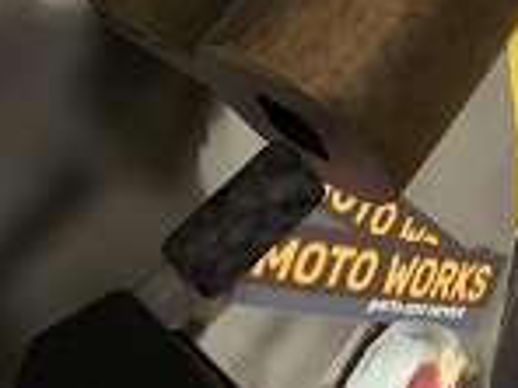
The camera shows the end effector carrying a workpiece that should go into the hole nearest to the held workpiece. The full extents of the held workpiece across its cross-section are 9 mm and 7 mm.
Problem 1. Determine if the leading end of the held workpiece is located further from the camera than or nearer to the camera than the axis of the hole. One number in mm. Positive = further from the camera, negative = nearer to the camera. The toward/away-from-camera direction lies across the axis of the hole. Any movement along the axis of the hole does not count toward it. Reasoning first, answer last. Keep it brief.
Leading end at [305, 162], hole at [293, 128]
Gap along the axis ≈ 4.9 mm
Pushed straight in, it lands at [330, 131]
Its miss has a component of 20.2 px nearer to the camera
Scale that way ≈ 2.1 px/mm
Offset = 20.2 / 2.1 = 9.6 mm
Answer: -9.6

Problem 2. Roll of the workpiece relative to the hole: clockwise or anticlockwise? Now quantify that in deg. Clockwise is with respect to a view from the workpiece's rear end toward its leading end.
Anticlockwise, 6 degrees

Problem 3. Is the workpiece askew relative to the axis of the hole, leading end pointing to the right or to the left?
Right

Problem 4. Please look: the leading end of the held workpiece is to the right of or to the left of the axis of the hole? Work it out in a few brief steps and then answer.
Leading end at [305, 162], hole at [293, 128]
Gap along the axis ≈ 4.9 mm
Pushed straight in, it lands at [330, 131]
Its miss has a component of 31.1 px to the right
Scale that way ≈ 7.96 px/mm
Offset = 31.1 / 7.96 = 3.9 mm
Answer: Right
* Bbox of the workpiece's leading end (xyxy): [275, 129, 335, 195]
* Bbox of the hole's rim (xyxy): [256, 93, 329, 161]
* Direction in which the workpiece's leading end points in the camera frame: [0.73, -0.67, 0.11]
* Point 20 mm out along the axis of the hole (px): [196, 247]
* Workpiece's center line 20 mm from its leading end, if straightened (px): [199, 295]
